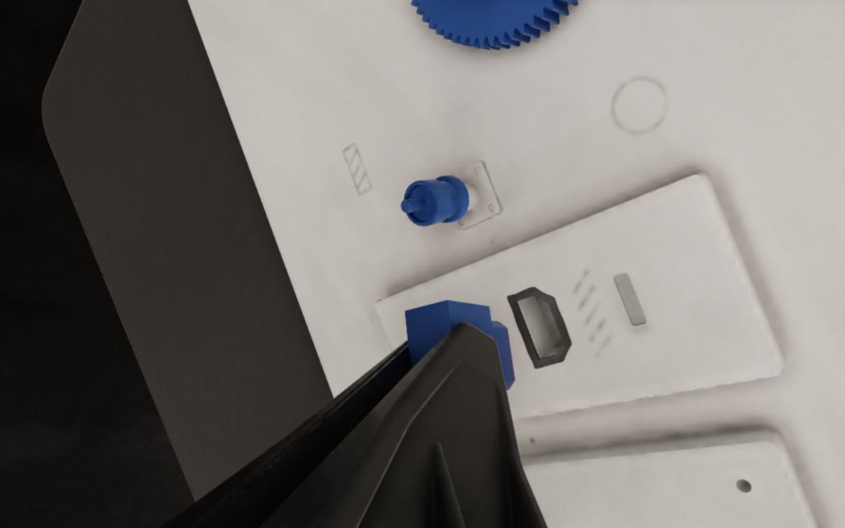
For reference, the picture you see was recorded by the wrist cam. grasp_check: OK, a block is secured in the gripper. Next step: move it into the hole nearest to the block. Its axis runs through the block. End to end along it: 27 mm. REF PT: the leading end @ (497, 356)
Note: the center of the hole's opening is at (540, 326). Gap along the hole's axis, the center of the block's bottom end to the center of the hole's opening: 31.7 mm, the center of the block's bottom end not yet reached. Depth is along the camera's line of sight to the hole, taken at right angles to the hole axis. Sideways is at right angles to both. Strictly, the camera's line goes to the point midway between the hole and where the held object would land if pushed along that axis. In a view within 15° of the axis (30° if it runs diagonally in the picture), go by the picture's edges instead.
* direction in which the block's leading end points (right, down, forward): [0.62, 0.14, 0.77]
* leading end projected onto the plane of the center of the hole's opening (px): (552, 322)
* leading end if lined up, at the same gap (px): (485, 361)
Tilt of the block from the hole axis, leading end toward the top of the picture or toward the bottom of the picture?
down
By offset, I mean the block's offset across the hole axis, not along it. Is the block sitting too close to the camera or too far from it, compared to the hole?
Too close
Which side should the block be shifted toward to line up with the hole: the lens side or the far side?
the far side
